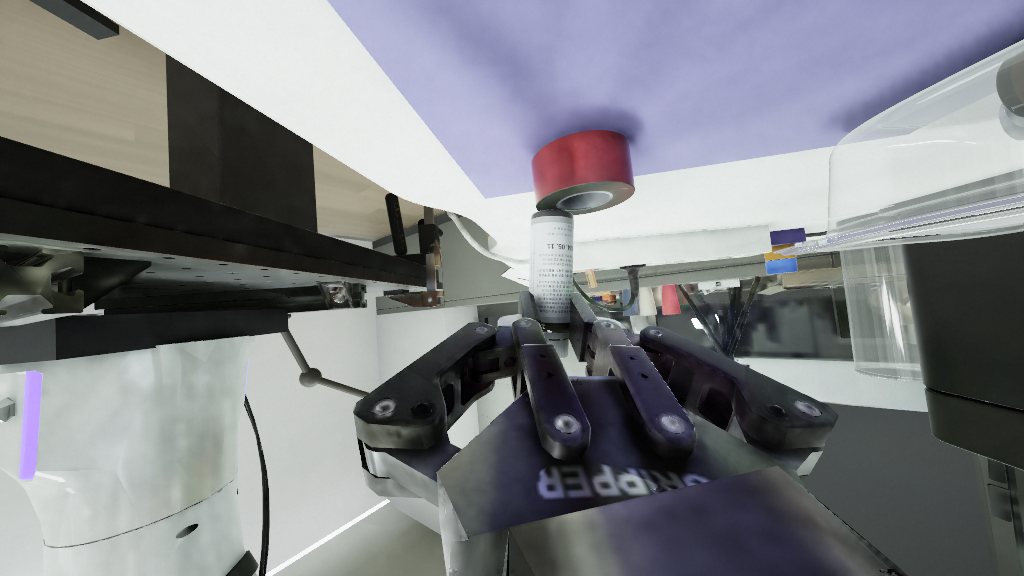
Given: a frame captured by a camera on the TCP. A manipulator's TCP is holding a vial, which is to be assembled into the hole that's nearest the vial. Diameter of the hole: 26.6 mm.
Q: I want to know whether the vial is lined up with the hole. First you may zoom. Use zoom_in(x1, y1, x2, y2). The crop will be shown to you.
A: zoom_in(450, 150, 650, 350)
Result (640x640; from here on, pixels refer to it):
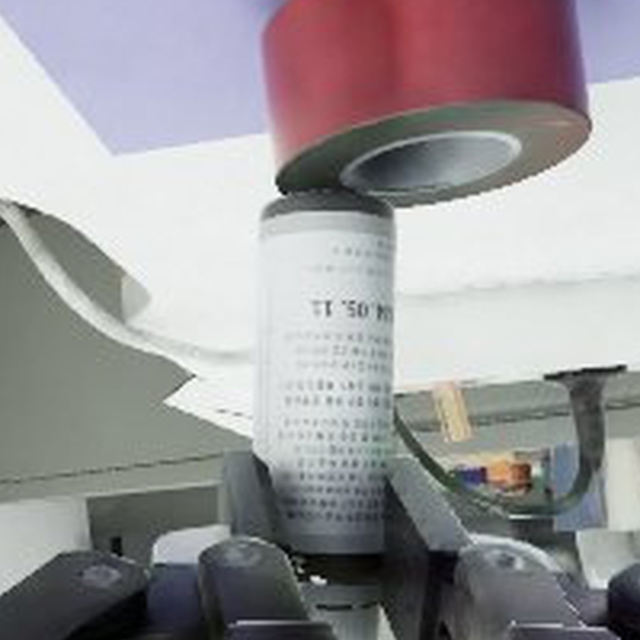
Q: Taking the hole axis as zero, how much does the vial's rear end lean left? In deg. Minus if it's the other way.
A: +7
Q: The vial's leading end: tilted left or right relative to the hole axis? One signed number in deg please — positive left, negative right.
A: -7
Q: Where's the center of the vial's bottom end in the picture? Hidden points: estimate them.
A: (327, 206)
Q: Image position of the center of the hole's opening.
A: (429, 165)
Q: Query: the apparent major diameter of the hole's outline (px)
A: 165 px
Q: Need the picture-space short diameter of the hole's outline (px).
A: 48 px
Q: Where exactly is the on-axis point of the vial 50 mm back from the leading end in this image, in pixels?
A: (319, 494)
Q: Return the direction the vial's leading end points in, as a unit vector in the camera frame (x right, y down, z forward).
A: [0.03, -1.00, 0.02]
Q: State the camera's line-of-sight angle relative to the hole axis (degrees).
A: 73°
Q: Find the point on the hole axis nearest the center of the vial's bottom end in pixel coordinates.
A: (431, 189)
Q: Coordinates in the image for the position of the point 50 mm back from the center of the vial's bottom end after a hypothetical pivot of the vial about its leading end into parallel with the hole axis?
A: (356, 493)
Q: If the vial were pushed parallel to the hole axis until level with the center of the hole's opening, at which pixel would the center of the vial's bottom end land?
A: (325, 184)
